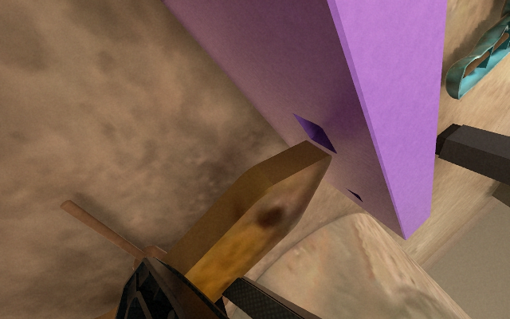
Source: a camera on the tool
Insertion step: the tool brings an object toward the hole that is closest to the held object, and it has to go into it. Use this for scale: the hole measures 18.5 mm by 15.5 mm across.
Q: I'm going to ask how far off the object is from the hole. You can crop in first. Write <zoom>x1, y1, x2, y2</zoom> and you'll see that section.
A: <zoom>180, 50, 410, 280</zoom>
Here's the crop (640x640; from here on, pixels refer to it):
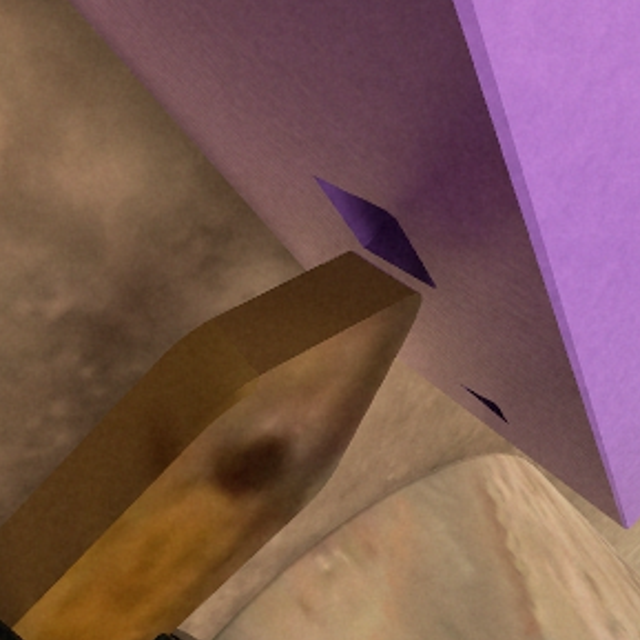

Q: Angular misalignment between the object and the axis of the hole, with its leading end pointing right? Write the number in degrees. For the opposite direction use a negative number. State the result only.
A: +2

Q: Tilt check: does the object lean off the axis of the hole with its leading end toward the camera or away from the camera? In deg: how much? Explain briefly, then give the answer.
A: Leading end at (388,273)
50 mm back along its center line: (140,529)
If it were straight, that would be at (144,539)
The difference has a component of 4.4 px away from the camera
At about 3.16 px/mm, that's 4.4 / 3.16 = 1.4 mm
Its rear end leans asin(1.4 / 50) = 2° that way, so its leading end points toward the camera
Answer: Toward, 2°
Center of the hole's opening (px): (376,233)
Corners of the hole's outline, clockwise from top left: (312,175), (393,213), (439,291), (363,248)
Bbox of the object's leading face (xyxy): [351, 245, 430, 304]
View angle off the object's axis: 80°
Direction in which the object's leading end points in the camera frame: [0.68, -0.73, -0.08]
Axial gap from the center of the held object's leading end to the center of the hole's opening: 3.4 mm
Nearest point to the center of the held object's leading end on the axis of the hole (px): (359,251)
